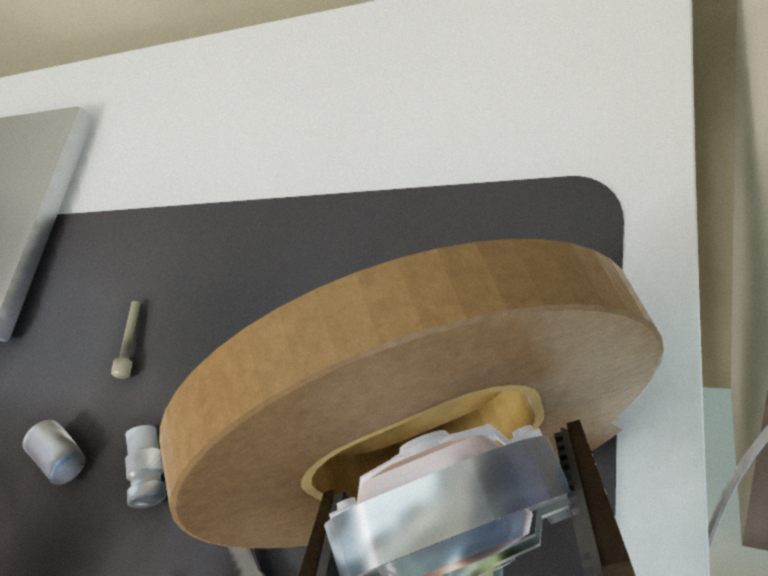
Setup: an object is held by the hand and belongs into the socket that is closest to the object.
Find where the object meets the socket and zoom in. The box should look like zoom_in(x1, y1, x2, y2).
zoom_in(160, 156, 580, 576)
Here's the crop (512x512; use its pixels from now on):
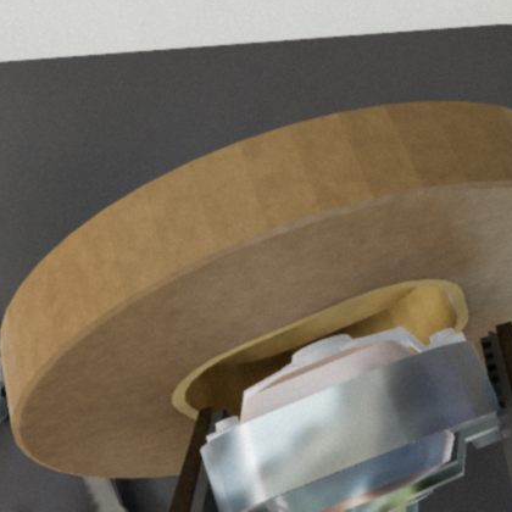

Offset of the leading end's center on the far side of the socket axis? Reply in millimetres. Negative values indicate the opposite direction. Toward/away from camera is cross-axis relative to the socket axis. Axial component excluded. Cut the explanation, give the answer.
-16

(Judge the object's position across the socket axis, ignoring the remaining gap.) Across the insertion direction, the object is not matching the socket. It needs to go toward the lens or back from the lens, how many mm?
Back from the lens, 16 mm.

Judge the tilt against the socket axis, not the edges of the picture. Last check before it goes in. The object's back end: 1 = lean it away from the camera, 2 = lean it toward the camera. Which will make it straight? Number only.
2

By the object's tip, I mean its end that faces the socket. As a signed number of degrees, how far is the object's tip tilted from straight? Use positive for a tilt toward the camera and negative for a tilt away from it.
+10°

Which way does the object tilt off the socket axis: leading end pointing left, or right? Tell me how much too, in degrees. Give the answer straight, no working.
1° left
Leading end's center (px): [320, 345]
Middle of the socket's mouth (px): [326, 360]
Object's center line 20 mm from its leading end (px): [354, 435]
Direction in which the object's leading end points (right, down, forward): [-0.34, -0.87, 0.36]
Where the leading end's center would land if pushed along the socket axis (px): [317, 339]
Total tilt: 10°
